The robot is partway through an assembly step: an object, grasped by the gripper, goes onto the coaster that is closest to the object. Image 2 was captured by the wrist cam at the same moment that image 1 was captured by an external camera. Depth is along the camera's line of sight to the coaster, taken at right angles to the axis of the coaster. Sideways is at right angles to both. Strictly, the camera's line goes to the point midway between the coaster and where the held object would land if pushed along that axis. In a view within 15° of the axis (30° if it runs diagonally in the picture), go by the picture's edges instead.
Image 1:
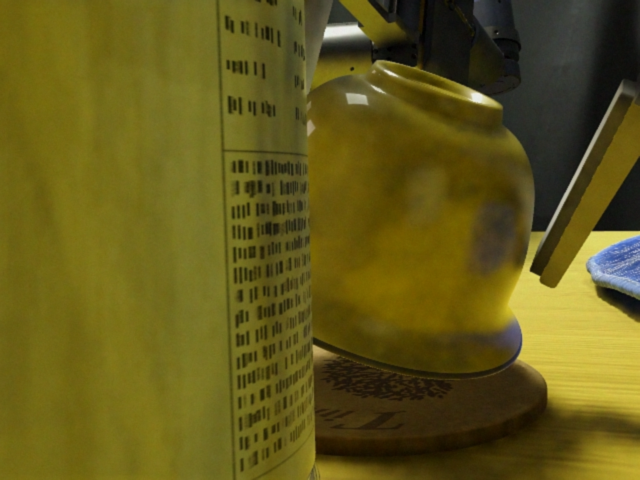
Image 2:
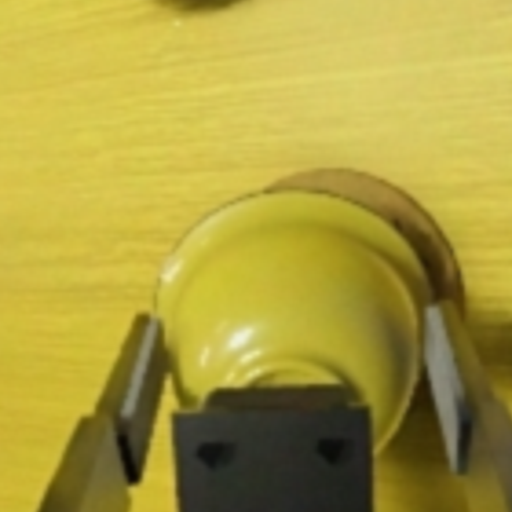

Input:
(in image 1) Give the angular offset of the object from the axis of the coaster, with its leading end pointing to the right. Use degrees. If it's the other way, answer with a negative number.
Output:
-20.6

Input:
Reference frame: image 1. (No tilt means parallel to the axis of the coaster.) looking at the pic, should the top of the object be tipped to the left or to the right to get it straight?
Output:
left

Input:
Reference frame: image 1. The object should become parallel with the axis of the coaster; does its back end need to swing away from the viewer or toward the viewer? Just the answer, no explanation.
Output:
away

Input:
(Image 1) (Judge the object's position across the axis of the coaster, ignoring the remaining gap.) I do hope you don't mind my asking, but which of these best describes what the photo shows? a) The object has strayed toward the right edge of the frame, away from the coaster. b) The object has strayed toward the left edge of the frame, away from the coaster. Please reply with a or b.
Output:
b

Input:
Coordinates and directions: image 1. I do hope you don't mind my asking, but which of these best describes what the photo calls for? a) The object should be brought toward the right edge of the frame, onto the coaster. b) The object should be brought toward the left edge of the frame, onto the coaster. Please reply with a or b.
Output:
a

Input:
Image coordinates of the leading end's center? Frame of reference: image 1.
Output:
(363, 277)

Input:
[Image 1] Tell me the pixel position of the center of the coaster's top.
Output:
(368, 373)

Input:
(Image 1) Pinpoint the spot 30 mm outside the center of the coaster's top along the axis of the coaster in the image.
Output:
(366, 267)

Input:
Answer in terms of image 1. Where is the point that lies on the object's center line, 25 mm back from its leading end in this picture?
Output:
(395, 196)

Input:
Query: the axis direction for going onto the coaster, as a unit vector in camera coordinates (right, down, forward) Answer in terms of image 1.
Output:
[0.02, 1.00, 0.08]

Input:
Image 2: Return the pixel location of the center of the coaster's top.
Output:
(329, 304)

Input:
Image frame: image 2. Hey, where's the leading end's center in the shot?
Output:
(294, 324)

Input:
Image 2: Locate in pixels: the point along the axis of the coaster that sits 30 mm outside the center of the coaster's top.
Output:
(293, 326)

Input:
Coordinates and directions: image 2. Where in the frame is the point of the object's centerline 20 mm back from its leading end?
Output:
(293, 353)

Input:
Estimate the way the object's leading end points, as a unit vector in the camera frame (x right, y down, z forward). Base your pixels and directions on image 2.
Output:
[0.02, -0.40, 0.92]

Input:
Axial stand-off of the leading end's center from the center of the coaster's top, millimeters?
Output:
27.2 mm

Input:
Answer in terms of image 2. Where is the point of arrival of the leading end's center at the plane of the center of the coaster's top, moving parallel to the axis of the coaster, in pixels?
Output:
(327, 304)

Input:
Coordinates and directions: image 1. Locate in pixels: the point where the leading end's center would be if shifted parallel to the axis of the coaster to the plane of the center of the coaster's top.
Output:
(365, 373)

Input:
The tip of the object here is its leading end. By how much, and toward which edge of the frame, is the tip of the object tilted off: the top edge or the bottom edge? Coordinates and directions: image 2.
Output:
21.7° toward the top edge

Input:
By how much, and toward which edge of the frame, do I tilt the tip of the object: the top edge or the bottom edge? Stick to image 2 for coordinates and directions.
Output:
21.7° toward the bottom edge
